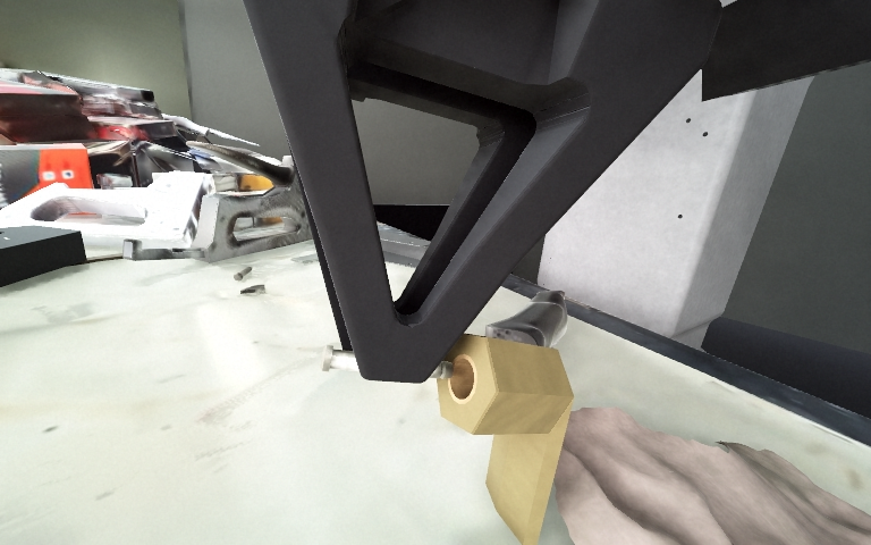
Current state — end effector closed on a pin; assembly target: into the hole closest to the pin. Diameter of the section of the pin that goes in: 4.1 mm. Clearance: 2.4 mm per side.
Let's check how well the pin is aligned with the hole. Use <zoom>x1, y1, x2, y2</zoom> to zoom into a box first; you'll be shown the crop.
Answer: <zoom>320, 300, 500, 480</zoom>
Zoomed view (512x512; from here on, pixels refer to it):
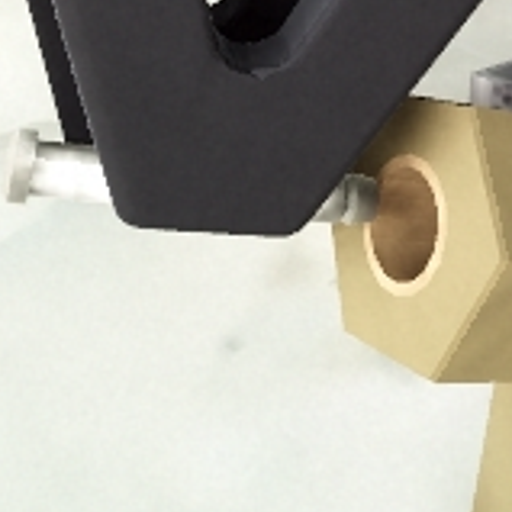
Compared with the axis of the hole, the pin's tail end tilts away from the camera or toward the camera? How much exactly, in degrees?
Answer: Away, 16 degrees
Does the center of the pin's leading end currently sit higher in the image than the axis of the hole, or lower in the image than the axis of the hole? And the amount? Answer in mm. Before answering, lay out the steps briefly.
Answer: Leading end at (371, 200), hole at (402, 223)
Gap along the axis ≈ 0.8 mm
Pushed straight in, it lands at (379, 201)
Its miss has a component of 19.7 px up in the image
Scale that way ≈ 12.68 px/mm
Offset = 19.7 / 12.68 = 1.6 mm
Answer: Higher, 1.6 mm
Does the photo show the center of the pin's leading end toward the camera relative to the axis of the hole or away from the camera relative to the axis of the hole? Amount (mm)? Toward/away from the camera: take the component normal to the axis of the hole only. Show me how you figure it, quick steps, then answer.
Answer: Leading end at (371, 200), hole at (402, 223)
Gap along the axis ≈ 0.8 mm
Pushed straight in, it lands at (379, 201)
Its miss has a component of 24.9 px away from the camera
Scale that way ≈ 7.29 px/mm
Offset = 24.9 / 7.29 = 3.4 mm
Answer: Away, 3.4 mm
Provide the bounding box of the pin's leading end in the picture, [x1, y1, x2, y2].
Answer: [363, 176, 379, 225]
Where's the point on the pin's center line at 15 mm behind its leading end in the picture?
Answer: (194, 183)
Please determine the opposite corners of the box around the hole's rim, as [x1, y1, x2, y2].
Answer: [370, 166, 438, 282]
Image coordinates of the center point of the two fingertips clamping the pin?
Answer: (186, 205)
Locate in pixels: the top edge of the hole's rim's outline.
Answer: (406, 165)
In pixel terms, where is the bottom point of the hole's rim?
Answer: (398, 283)
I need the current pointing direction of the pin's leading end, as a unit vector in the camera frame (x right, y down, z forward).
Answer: [0.95, 0.17, 0.25]
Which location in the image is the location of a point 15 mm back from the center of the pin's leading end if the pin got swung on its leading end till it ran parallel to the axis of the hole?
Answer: (210, 184)
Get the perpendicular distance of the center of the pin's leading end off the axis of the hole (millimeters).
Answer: 3.8 mm
